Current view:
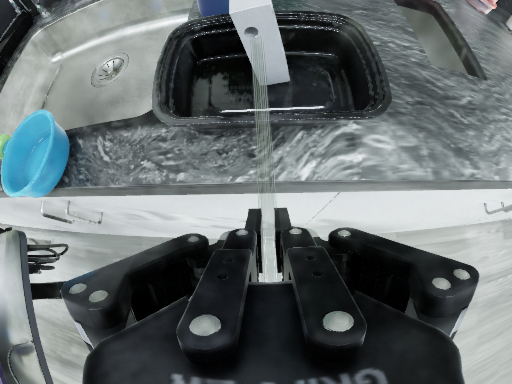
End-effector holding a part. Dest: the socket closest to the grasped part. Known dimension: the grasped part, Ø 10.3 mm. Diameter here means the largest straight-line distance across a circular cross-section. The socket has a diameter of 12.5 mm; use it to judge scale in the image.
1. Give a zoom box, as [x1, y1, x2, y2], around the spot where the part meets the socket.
[220, 0, 320, 100]
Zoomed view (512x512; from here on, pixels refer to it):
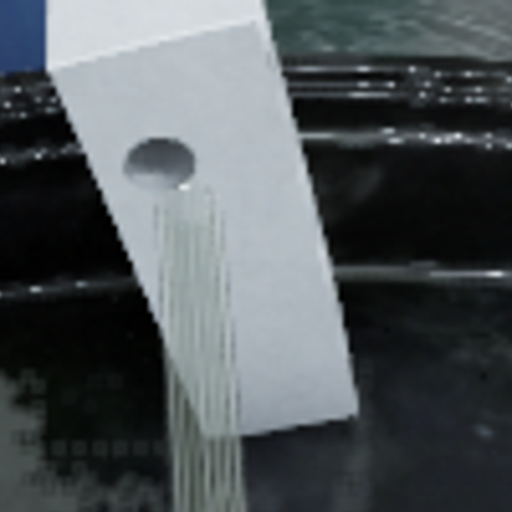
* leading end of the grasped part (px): (187, 202)
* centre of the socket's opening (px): (159, 165)
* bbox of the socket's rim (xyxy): [122, 137, 196, 192]
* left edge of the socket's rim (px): (122, 168)
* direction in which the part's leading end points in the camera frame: [-0.04, -0.96, 0.28]
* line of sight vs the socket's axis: 38°
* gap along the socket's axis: 14 mm
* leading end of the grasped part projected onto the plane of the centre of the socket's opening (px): (183, 155)

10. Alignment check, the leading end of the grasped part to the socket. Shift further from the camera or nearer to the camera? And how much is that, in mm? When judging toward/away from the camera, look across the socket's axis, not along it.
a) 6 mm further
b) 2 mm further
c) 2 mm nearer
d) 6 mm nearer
b

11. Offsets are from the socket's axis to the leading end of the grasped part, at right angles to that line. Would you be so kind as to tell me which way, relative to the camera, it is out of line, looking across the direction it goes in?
Toward the camera

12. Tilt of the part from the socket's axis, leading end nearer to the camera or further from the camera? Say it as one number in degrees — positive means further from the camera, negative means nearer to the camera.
1

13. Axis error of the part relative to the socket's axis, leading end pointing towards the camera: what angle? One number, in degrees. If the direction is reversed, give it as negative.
-1

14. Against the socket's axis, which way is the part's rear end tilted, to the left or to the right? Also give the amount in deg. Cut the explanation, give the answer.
left, 1°
